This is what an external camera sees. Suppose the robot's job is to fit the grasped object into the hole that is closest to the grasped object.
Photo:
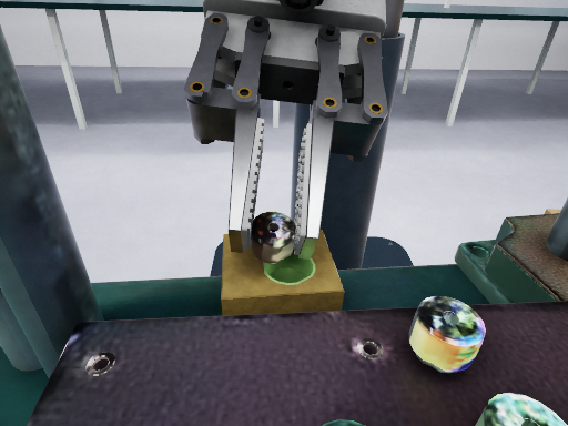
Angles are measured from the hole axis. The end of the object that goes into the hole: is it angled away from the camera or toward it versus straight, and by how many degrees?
Away from the camera, 16°
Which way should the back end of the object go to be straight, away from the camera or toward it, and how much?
Away from the camera, 16 degrees.
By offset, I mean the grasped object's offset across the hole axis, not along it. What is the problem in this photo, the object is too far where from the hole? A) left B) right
A
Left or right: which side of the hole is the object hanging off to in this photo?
left
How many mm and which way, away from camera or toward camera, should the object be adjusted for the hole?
5.0 mm toward the camera.
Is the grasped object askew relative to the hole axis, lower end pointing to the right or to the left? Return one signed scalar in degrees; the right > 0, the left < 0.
-4
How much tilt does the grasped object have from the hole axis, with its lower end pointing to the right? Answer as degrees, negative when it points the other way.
-4
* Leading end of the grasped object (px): (270, 251)
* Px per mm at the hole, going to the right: 2.3
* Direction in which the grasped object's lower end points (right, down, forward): [-0.10, 0.66, 0.74]
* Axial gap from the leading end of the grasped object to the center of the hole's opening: 4.0 mm
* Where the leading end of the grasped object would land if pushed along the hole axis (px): (270, 258)
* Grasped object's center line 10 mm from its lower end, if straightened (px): (271, 232)
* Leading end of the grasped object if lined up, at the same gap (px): (289, 259)
